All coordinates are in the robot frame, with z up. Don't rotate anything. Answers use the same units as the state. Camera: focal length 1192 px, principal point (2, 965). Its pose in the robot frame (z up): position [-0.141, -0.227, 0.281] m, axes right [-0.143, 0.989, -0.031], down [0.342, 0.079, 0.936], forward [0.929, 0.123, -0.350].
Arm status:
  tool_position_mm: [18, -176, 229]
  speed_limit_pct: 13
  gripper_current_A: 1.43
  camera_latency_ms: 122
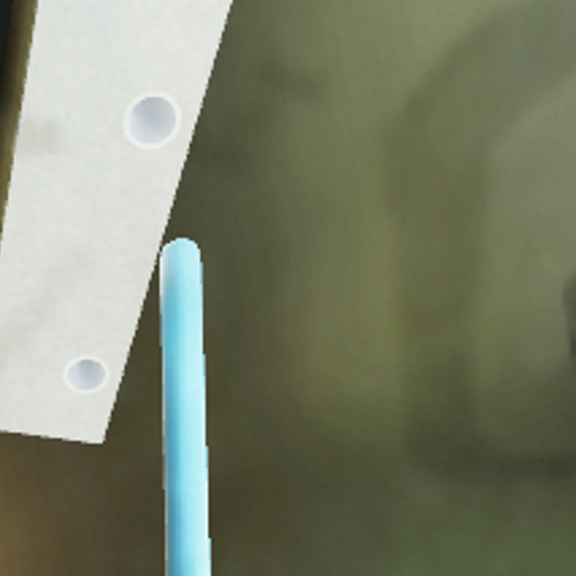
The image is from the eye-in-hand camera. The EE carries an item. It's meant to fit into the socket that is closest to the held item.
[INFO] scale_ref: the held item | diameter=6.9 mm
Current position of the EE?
[18, -176, 229]

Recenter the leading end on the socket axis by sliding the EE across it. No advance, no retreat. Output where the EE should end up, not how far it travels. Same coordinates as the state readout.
[15, -182, 229]

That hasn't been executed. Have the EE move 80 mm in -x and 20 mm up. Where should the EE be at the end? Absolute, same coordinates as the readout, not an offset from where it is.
[-62, -176, 249]
